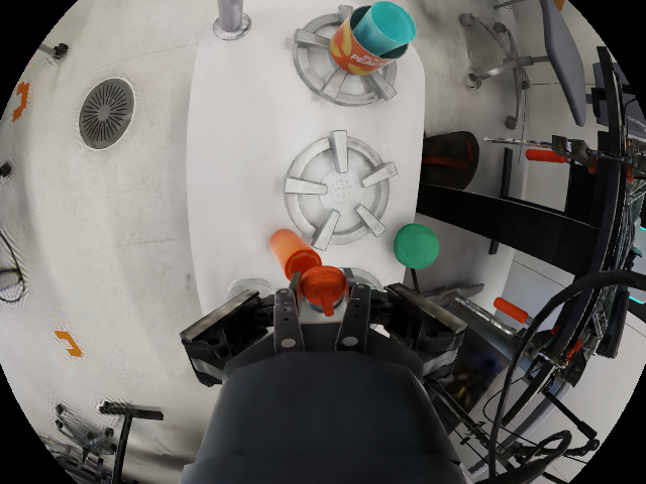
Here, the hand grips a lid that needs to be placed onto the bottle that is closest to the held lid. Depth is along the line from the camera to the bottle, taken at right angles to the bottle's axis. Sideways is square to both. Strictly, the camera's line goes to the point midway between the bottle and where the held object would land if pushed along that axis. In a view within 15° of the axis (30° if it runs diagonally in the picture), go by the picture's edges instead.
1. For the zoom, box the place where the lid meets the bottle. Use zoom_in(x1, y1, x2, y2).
zoom_in(240, 220, 350, 330)
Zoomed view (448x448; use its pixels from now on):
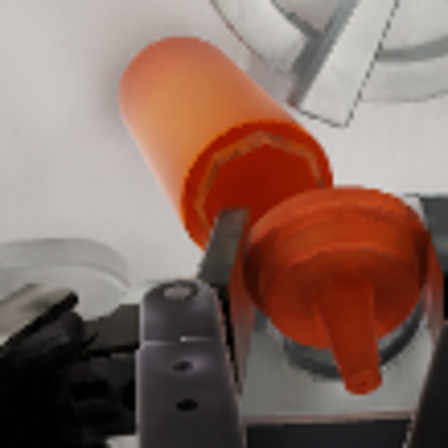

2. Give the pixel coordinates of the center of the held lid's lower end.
(335, 253)

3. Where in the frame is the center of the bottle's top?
(264, 201)

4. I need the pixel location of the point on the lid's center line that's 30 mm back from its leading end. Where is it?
(352, 383)

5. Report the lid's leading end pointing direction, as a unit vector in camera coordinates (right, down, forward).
[-0.09, -0.59, 0.80]

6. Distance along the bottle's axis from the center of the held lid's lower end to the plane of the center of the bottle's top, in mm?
30.9 mm

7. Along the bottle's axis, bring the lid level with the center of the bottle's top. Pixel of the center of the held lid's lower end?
(291, 186)

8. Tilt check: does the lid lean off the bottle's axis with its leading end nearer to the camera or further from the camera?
nearer

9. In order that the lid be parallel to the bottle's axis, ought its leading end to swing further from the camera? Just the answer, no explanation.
yes

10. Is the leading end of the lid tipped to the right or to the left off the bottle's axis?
right

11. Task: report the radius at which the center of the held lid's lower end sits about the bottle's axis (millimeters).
6.6 mm
